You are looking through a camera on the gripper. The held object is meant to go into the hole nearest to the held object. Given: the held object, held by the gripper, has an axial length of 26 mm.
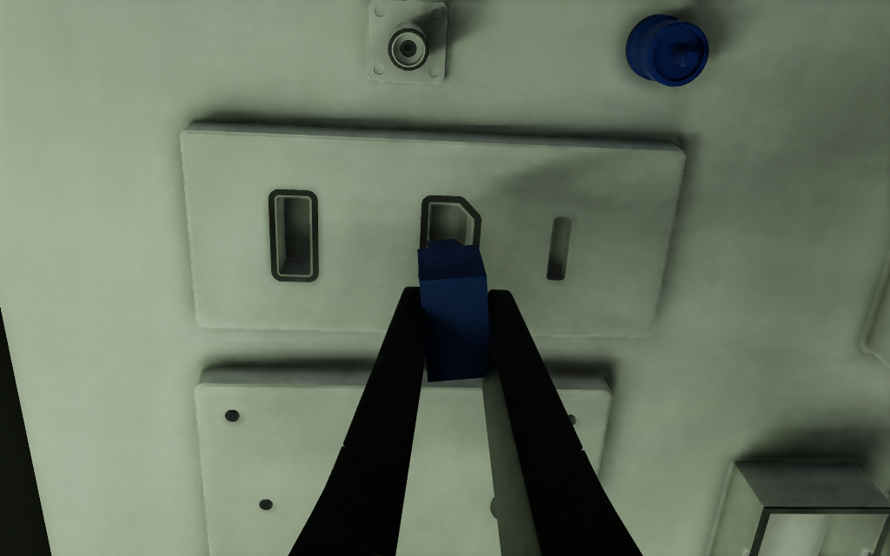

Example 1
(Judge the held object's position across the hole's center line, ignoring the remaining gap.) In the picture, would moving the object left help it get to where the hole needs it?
No

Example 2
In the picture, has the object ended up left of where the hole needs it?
Yes

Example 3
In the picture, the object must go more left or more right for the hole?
More right
